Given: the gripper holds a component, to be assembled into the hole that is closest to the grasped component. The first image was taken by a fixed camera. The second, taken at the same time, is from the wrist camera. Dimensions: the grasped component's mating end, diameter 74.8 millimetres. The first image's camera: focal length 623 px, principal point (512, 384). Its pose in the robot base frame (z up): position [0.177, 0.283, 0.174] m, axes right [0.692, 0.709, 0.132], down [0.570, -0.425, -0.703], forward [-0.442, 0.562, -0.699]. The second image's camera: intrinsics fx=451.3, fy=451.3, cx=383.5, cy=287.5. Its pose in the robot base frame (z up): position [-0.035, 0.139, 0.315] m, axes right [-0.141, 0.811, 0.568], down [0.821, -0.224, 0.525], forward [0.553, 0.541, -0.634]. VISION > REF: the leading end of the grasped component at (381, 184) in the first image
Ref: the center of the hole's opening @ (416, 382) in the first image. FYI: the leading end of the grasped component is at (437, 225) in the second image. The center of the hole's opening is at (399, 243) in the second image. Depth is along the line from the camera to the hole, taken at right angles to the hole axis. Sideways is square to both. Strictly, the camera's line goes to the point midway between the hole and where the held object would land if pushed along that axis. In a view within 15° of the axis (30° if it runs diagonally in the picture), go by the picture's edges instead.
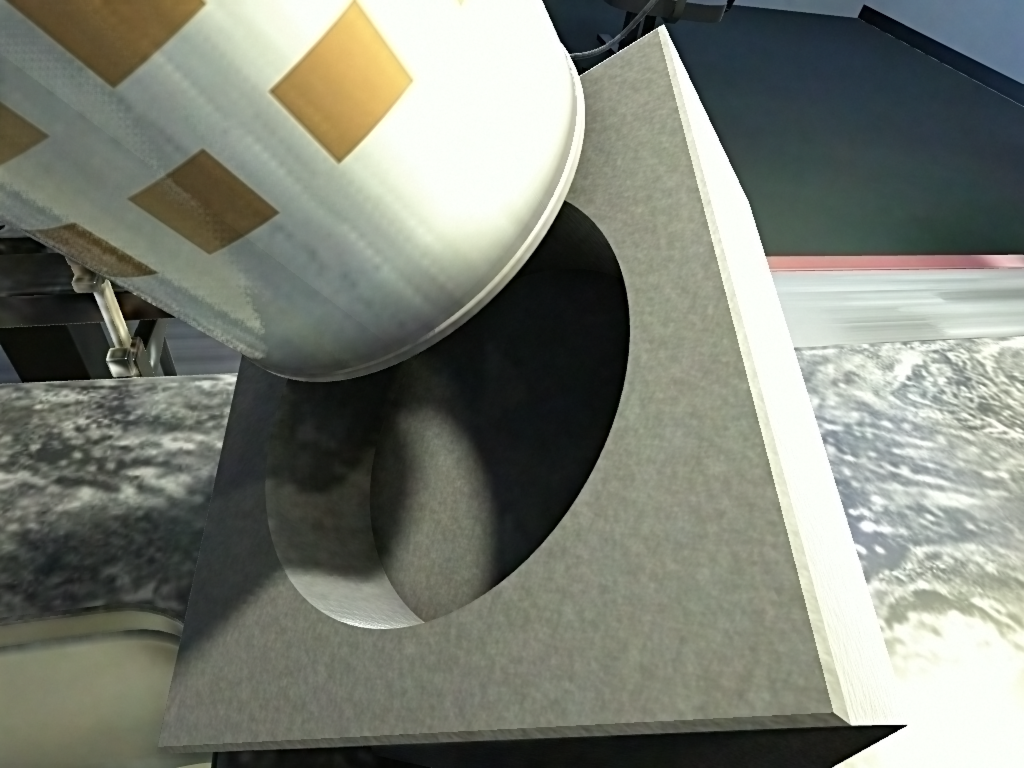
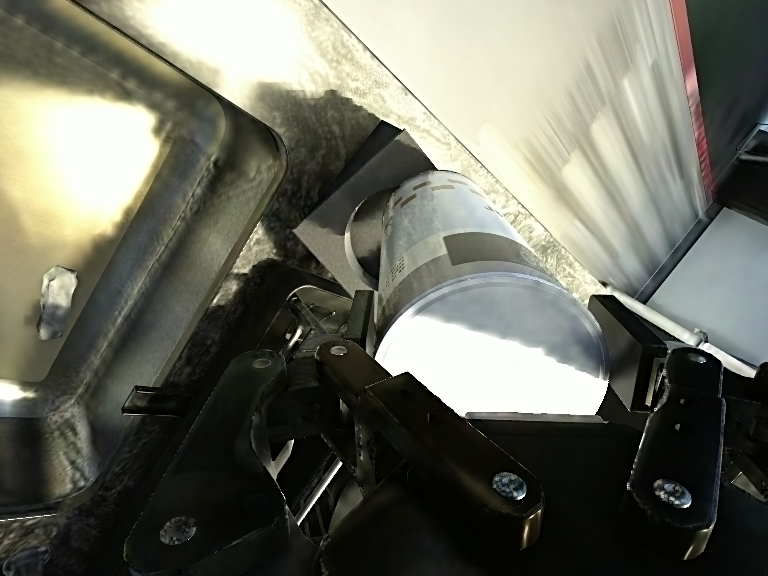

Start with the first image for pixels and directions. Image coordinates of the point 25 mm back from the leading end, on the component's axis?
(275, 69)
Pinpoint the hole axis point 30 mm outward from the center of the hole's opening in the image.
(270, 296)
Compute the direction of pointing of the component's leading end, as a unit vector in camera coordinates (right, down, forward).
[0.43, 0.39, 0.81]
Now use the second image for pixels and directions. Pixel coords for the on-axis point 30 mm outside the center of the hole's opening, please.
(397, 251)
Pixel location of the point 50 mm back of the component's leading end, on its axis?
(445, 250)
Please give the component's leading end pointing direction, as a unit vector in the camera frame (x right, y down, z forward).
[0.01, -0.41, 0.91]
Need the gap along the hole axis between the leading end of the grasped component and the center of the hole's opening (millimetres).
17 mm
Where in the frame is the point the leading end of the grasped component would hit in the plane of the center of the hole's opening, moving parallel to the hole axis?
(436, 222)
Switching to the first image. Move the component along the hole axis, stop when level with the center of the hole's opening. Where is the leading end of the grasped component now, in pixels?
(444, 239)
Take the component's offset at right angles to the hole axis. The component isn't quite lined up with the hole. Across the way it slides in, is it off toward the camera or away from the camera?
away
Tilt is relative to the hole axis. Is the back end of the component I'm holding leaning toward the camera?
Yes.
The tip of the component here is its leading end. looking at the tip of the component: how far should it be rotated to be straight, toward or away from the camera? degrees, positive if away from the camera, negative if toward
-8°
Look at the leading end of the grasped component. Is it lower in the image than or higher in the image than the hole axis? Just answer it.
higher
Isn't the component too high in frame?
Yes
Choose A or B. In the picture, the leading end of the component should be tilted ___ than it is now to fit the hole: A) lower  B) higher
B
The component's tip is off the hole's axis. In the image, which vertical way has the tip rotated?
Down
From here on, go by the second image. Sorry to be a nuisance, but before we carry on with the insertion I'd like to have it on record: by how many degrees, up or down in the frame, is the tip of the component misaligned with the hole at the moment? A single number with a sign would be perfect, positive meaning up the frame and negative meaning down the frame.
+8°
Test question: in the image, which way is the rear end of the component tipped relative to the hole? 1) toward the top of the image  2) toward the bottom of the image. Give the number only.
2
